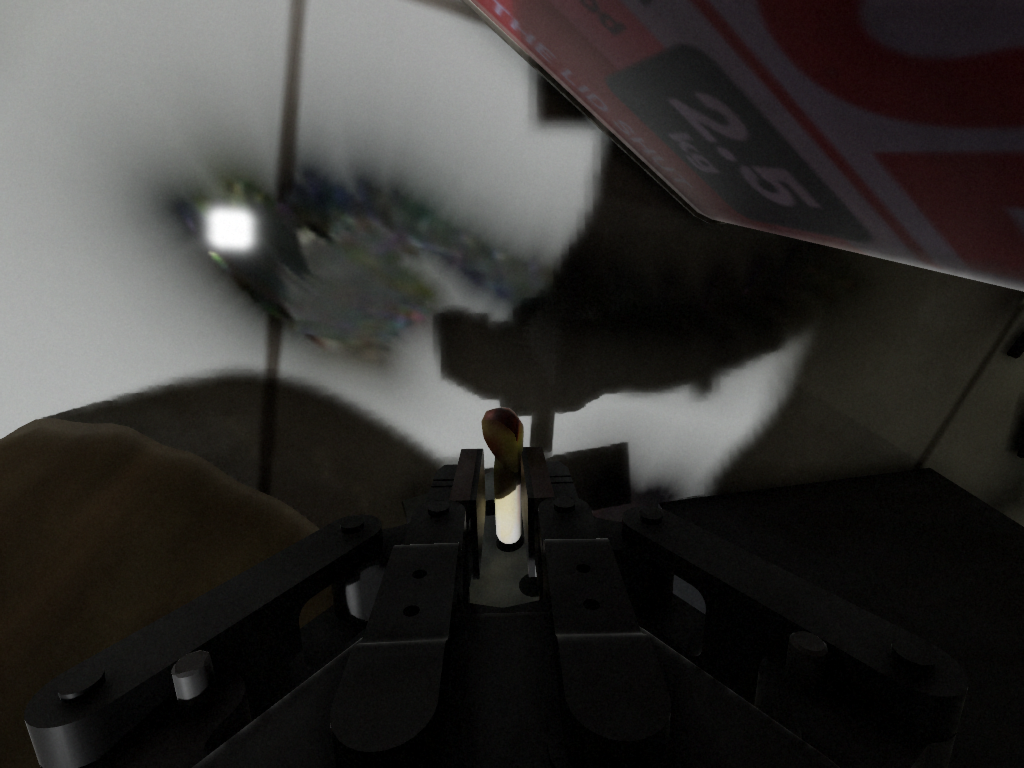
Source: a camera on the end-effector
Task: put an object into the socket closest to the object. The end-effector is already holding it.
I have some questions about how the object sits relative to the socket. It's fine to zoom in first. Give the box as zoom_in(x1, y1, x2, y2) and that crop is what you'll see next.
zoom_in(470, 460, 590, 580)
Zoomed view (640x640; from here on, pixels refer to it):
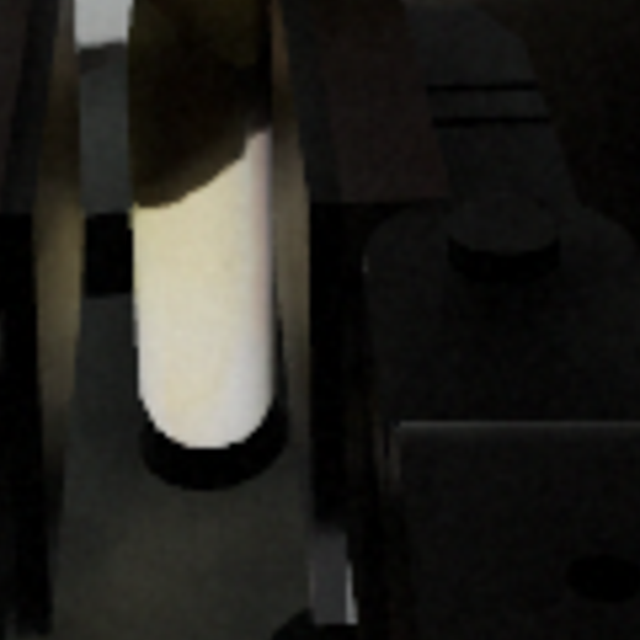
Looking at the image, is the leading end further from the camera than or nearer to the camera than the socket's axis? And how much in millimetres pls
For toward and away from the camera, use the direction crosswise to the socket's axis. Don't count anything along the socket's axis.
Further, 1 mm
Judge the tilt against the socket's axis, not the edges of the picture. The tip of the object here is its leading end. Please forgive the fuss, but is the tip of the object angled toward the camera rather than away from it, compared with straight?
No
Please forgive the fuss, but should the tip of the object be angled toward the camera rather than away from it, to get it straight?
Yes
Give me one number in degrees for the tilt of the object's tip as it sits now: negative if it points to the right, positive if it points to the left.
+5°
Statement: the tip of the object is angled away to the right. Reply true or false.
false
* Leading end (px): (208, 402)
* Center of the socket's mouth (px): (213, 436)
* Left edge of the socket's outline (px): (138, 450)
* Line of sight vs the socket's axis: 49 degrees
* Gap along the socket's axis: 2 mm
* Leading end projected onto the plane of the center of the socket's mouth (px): (213, 429)
